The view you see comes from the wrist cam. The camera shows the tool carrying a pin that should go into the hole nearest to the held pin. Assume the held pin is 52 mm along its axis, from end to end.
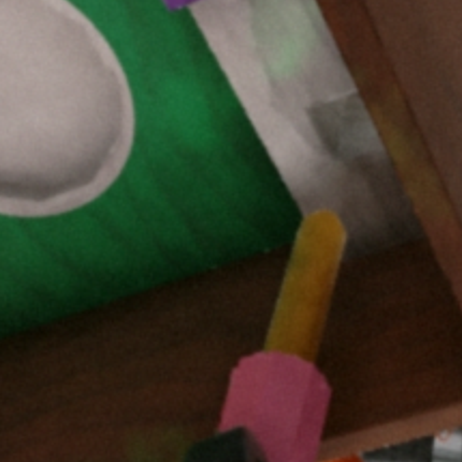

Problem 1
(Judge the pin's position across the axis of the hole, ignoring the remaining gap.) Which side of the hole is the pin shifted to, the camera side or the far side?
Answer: The far side, 10 mm.
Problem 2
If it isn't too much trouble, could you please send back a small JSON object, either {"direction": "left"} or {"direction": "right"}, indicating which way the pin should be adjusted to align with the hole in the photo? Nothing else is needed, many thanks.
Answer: {"direction": "right"}
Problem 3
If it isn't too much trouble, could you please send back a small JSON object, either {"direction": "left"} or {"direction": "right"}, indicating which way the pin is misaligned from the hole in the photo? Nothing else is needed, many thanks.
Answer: {"direction": "left"}
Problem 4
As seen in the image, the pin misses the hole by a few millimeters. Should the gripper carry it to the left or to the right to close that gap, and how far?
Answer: To the right, 1 mm
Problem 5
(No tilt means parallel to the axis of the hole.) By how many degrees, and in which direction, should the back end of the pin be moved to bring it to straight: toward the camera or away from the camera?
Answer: 7°, toward the camera
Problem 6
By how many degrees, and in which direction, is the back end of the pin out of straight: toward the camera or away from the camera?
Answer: 7°, away from the camera
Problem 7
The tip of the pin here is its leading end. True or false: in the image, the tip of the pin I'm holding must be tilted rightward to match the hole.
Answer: False
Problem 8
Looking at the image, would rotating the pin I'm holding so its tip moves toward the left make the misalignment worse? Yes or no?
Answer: No
